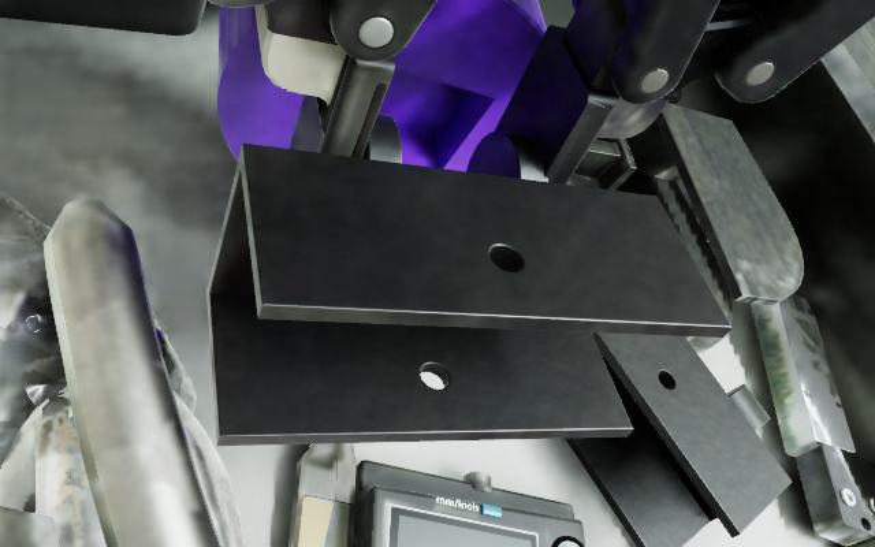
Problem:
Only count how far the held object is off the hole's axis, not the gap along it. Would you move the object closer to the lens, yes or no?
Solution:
No

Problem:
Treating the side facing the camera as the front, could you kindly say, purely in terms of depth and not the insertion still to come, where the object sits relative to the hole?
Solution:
In front of it

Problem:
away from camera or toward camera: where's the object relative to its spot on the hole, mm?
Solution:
toward camera, 6.7 mm

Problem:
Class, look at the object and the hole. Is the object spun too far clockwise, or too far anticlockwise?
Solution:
anticlockwise

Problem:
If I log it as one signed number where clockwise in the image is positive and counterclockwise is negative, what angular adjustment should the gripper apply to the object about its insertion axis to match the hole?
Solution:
6°

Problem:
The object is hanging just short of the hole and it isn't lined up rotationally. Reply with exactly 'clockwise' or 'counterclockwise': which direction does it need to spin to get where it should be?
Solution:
clockwise

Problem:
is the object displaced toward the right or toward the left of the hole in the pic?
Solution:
toward the right

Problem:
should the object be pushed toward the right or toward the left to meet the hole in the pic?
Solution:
toward the left

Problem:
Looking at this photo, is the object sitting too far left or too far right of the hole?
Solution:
It's sitting too far right.

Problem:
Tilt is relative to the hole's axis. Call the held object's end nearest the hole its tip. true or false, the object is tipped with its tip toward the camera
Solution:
false

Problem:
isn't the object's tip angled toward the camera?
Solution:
no

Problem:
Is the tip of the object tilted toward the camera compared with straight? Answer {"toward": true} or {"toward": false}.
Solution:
{"toward": false}

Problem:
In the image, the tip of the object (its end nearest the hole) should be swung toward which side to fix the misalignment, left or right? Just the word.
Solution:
right

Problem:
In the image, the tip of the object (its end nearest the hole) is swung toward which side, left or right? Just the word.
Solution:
left
